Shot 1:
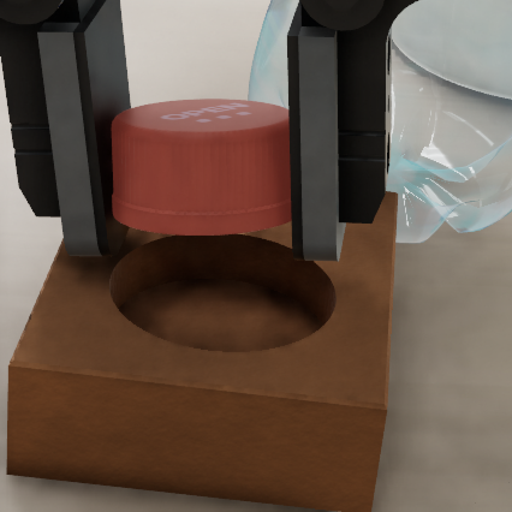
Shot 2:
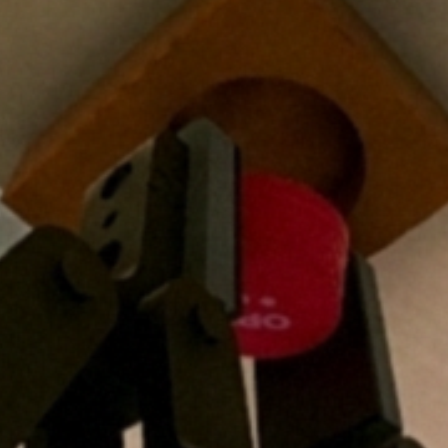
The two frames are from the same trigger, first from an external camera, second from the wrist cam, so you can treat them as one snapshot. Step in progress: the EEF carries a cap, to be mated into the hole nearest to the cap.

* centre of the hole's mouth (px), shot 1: x=224, y=288
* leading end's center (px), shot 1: x=208, y=210
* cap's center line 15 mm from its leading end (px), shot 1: x=206, y=114
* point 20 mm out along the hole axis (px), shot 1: x=234, y=174
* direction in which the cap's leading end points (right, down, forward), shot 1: [-0.02, 0.96, 0.26]
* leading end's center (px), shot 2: x=258, y=235
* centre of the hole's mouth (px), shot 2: x=261, y=170
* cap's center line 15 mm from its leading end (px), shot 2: x=245, y=312
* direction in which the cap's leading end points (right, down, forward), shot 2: [0.12, -0.72, 0.69]
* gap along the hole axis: 0.0113 m
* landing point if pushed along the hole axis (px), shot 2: x=260, y=196
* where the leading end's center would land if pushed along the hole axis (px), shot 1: x=203, y=273
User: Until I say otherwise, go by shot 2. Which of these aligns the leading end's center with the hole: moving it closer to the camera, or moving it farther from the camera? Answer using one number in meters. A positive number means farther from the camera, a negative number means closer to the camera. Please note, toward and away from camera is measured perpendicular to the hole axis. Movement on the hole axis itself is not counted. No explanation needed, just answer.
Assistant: -0.0052
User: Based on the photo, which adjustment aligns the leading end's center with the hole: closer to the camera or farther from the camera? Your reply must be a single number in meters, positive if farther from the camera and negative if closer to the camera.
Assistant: -0.0052
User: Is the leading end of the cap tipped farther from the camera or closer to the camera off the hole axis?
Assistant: closer
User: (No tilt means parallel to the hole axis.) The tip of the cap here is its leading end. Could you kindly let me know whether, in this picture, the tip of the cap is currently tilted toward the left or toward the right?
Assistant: The tip is tilted toward the right.
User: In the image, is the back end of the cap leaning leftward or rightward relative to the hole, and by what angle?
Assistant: Leftward, 4°
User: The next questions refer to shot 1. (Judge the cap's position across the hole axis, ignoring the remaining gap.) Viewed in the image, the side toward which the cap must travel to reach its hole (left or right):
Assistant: Right
